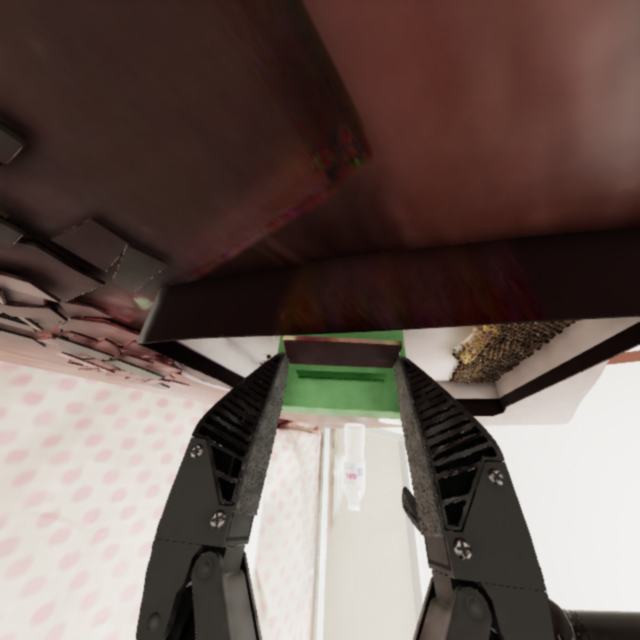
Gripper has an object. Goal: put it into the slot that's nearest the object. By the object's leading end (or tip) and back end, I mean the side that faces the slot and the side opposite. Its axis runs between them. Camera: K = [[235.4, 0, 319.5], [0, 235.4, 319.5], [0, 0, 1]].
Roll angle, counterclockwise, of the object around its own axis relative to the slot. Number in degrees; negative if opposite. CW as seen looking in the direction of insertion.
-1
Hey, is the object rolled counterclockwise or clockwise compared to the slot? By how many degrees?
clockwise, 1°
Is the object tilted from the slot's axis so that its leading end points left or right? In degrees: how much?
left, 1°
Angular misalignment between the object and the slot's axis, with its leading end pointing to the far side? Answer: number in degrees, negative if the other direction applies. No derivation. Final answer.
-10
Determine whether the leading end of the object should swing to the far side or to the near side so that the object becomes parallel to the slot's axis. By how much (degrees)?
far side, 10°
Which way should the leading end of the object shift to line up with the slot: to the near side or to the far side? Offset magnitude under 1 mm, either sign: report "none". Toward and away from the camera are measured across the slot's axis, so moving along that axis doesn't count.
far side
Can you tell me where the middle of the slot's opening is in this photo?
[340, 375]
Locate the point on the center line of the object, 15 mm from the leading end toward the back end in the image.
[340, 350]
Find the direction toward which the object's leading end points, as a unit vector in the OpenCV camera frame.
[0.05, 0.65, 0.76]
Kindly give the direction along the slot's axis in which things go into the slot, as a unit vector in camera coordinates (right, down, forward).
[0.08, 0.51, 0.86]
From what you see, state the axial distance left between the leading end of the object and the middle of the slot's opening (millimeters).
28 mm
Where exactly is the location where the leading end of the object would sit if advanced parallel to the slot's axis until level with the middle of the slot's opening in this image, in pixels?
[340, 379]
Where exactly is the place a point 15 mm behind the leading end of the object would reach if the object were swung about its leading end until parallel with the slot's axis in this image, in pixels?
[339, 354]
